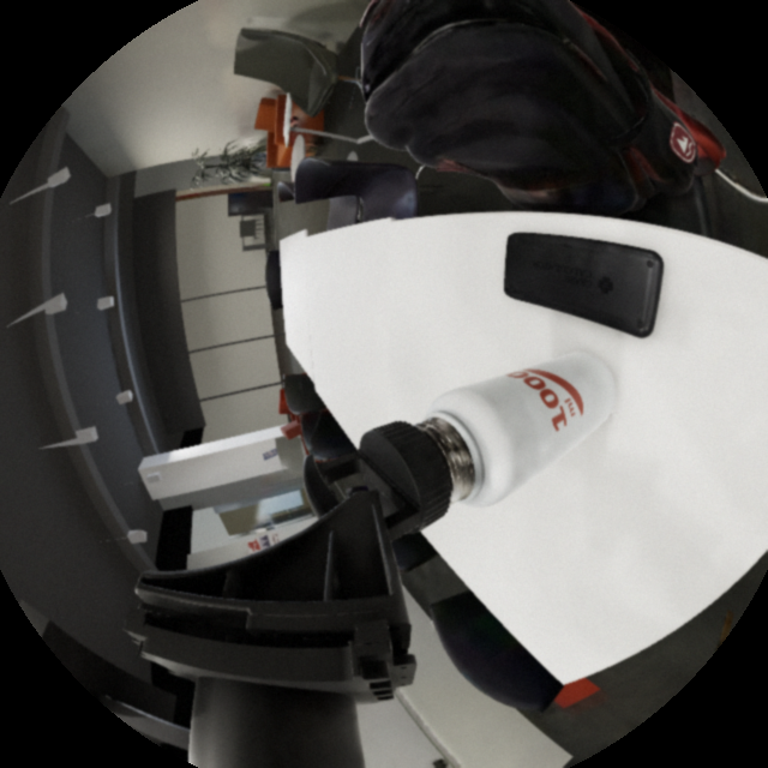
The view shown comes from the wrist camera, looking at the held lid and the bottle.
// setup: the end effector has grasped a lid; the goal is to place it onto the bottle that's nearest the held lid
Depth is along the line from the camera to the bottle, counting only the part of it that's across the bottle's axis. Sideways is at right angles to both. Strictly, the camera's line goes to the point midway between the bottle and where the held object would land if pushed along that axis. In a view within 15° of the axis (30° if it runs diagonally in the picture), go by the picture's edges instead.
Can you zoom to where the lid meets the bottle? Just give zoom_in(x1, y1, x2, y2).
zoom_in(280, 360, 550, 630)
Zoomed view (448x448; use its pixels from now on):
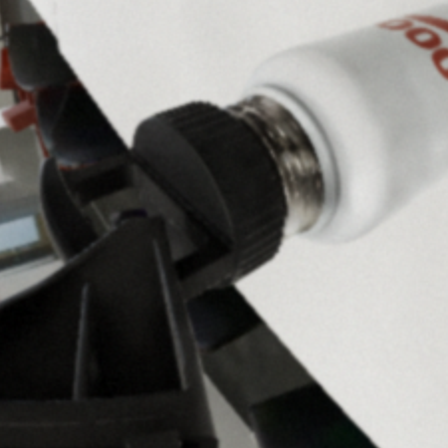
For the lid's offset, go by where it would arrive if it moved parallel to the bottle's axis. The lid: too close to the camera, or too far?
Too close
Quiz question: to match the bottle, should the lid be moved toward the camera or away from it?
Away from it
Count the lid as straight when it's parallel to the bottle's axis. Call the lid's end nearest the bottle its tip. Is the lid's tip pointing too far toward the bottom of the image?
No
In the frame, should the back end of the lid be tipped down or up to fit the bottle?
up
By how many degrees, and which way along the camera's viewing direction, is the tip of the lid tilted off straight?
3° away from the camera
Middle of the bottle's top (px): [241, 178]
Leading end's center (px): [223, 184]
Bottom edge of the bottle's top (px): [269, 245]
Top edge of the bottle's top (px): [213, 112]
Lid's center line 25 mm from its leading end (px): [168, 210]
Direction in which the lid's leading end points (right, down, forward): [0.84, -0.24, 0.49]
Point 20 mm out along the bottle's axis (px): [198, 196]
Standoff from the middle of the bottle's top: 10.7 mm
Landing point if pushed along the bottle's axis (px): [246, 175]
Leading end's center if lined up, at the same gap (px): [219, 188]
